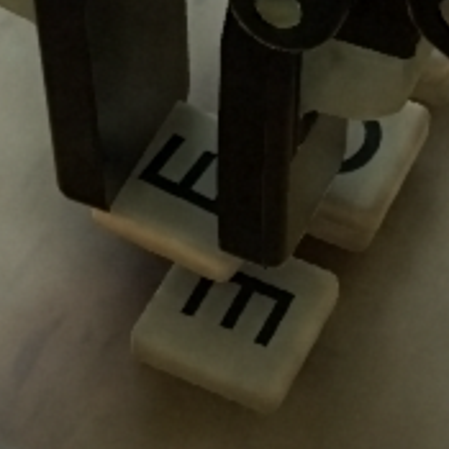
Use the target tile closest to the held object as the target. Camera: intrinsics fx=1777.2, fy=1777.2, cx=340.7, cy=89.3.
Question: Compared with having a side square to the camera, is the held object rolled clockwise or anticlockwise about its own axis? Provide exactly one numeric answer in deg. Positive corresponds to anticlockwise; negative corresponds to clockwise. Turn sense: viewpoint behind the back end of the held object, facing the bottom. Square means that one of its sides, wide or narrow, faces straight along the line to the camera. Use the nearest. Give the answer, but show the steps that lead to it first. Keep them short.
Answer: Across its bottom, its midline runs from (132, 167) to (268, 230)
Square to the camera, that would run from (119, 204) to (279, 193)
So it's rolled about 35° clockwise
So: -35
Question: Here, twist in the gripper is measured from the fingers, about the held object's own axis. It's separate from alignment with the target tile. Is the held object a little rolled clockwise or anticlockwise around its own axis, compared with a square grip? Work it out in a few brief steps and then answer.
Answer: Across its bottom, its midline runs from (132, 167) to (268, 230)
Square in the fingers, that would run from (128, 173) to (272, 224)
So it's rolled about 6° clockwise
So: clockwise
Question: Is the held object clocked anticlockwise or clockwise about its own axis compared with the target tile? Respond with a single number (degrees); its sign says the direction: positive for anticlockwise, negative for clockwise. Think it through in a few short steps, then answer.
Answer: Across its bottom, its midline runs from (132, 167) to (268, 230)
Matched to the target tile, that would run from (129, 172) to (271, 225)
So it's rolled about 5° clockwise
So: -5
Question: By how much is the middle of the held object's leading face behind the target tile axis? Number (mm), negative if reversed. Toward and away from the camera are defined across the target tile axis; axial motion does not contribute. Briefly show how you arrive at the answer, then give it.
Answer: Bottom at (199, 198), target tile at (236, 304)
Gap along the axis ≈ 4.7 mm
Pushed straight on, it lands at (200, 221)
Its miss has a component of 83.4 px away from the viewer
Scale that way ≈ 7.01 px/mm
Offset = 83.4 / 7.01 = 11.9 mm
So: 11.9
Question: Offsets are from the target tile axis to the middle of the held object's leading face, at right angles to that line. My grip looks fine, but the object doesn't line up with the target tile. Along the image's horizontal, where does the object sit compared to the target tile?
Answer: To the left of it.
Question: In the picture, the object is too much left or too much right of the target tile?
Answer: Too much left
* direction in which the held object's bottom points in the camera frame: [-0.02, 0.67, 0.74]
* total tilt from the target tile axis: 3°
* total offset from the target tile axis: 12.6 mm
